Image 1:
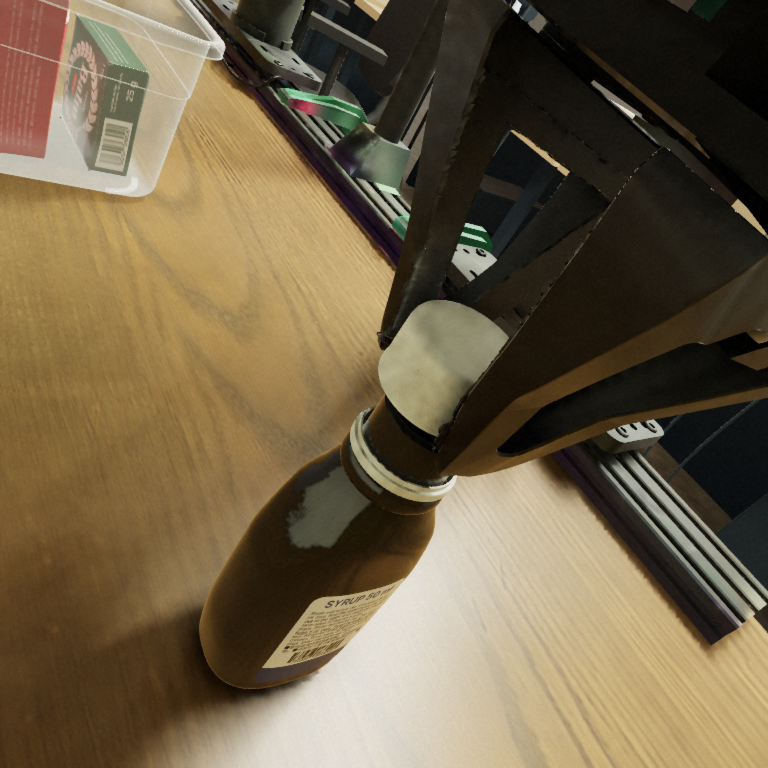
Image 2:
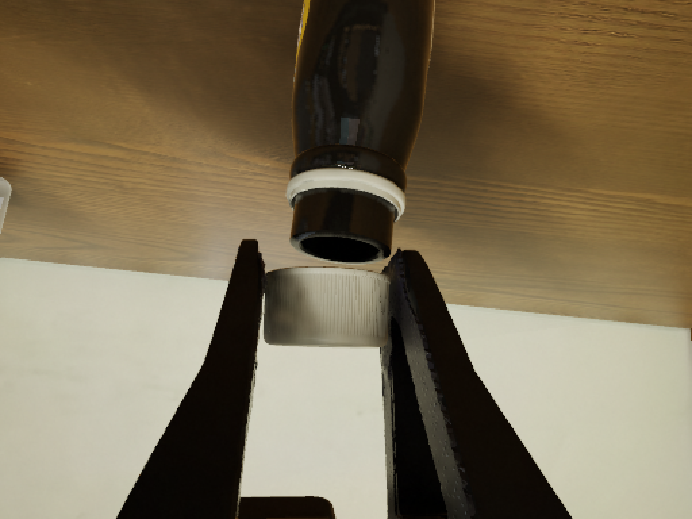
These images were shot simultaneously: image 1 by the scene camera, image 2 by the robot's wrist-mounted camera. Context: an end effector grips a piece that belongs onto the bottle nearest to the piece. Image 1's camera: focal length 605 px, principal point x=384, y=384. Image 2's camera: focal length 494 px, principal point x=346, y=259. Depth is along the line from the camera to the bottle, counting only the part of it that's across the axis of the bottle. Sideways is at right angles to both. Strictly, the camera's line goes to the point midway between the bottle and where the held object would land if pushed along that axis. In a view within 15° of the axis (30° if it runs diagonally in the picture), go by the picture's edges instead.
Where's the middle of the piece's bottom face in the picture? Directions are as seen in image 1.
x=435, y=390
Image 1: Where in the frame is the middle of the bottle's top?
x=431, y=415
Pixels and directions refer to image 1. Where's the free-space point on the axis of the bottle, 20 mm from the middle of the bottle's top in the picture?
x=477, y=353
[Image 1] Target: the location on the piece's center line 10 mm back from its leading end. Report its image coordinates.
x=457, y=361
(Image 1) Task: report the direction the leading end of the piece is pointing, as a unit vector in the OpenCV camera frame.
[-0.43, 0.65, 0.63]
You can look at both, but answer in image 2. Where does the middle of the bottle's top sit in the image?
x=340, y=250
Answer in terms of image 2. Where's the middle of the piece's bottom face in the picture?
x=327, y=277
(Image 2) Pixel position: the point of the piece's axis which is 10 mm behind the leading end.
x=326, y=319
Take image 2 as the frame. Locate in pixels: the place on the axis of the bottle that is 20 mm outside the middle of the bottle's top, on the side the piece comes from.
x=330, y=334
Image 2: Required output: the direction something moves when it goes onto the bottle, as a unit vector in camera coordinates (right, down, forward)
[0.11, -0.95, 0.29]
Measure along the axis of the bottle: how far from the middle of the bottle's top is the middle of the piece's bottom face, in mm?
6 mm
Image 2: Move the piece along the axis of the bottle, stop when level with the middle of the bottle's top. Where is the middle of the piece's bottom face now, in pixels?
x=330, y=251
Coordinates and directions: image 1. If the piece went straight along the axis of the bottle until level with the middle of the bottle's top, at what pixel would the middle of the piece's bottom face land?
x=421, y=409
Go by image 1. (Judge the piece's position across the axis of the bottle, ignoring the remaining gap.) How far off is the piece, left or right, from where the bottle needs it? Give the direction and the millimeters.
3 mm left
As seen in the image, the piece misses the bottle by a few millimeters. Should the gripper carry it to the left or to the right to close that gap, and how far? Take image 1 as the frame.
To the right, 3 mm
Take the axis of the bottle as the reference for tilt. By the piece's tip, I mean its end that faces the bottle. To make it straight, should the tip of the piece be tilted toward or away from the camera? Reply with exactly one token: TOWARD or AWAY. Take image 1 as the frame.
TOWARD
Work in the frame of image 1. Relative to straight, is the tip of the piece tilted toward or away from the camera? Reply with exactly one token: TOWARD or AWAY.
AWAY
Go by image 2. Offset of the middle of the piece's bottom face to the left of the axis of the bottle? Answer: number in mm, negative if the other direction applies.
2
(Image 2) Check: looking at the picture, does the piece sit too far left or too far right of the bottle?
Too far left
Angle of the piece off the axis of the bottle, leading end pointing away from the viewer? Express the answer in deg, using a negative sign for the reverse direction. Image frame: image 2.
-5
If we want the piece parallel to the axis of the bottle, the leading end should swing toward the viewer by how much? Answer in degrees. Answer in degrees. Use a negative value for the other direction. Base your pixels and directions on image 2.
-5
